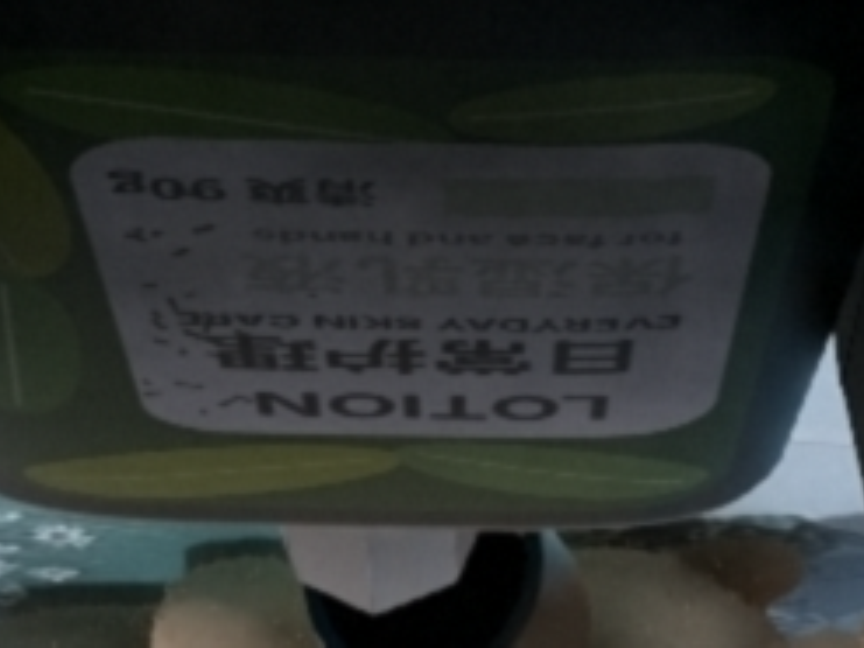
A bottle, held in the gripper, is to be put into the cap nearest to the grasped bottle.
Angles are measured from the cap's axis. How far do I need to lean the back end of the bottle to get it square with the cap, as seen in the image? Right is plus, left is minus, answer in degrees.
-11.8°
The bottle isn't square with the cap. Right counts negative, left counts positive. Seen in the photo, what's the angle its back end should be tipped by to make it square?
11.8°
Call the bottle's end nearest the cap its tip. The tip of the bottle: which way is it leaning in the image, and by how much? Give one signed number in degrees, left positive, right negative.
11.8°
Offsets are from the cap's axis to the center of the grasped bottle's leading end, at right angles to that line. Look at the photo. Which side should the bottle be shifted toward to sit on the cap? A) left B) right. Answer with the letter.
A
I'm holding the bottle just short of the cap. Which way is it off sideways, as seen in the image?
Right.
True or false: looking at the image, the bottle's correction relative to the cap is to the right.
False
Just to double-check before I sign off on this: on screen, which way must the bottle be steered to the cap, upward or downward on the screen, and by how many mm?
Upward, 2 mm
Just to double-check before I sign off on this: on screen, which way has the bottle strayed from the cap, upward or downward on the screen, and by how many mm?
Downward, 2 mm
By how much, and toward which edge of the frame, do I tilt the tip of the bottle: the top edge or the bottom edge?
1.6° toward the top edge
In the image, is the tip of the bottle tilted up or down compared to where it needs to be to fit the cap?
down
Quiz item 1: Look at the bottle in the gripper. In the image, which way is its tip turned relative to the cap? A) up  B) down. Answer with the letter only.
B
